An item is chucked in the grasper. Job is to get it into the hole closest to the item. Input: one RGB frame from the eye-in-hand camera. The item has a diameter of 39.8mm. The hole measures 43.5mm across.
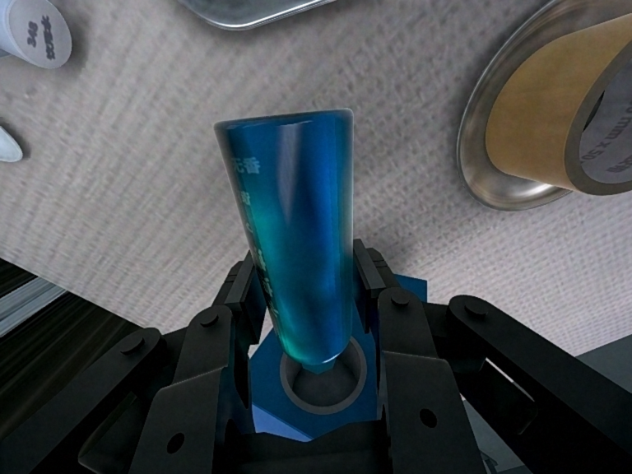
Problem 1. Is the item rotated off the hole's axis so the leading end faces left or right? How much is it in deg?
right, 1°
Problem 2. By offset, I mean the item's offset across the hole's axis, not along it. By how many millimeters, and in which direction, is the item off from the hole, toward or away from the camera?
4 mm away from the camera
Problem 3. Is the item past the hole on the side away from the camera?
Yes
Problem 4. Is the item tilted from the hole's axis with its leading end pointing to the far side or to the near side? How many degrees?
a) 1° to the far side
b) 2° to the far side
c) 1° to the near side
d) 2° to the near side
b
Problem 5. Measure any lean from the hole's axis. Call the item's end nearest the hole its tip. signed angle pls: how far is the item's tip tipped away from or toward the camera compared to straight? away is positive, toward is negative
+2°
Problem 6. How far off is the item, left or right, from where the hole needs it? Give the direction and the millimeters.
2 mm left
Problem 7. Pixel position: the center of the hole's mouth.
(322, 362)
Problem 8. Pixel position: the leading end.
(318, 353)
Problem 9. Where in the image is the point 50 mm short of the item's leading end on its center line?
(309, 292)
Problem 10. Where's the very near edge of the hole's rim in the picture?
(327, 406)
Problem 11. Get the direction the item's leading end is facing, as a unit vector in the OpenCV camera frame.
[0.09, 0.85, 0.52]
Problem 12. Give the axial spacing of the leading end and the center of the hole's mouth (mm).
2 mm
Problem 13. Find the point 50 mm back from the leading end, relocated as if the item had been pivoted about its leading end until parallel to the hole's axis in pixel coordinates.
(311, 289)
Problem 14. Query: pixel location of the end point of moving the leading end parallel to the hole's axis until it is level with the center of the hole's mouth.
(318, 355)
